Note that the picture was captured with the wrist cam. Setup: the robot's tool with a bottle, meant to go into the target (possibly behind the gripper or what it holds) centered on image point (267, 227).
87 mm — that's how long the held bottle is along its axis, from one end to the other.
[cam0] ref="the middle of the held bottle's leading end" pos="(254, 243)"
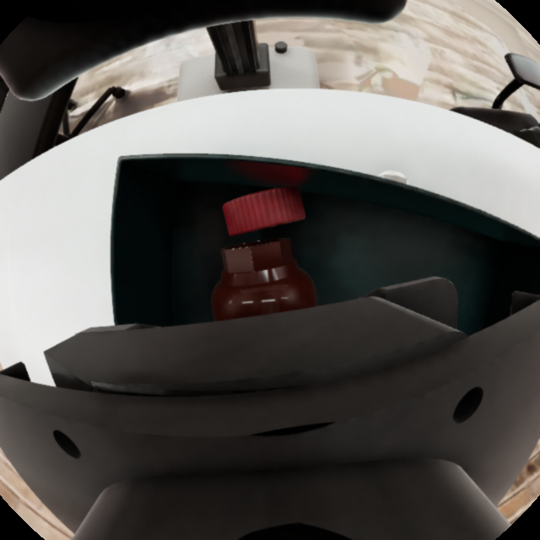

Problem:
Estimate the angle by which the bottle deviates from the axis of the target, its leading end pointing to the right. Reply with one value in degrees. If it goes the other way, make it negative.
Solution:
4.9
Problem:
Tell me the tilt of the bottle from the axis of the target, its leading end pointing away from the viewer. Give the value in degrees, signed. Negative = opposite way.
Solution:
0.5
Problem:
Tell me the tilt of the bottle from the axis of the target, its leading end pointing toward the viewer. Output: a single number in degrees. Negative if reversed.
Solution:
-0.5
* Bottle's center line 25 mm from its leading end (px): (264, 301)
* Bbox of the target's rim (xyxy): [234, 219, 301, 235]
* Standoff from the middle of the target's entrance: 5.0 mm
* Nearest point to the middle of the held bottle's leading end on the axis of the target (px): (270, 238)
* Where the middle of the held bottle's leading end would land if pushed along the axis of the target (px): (251, 231)
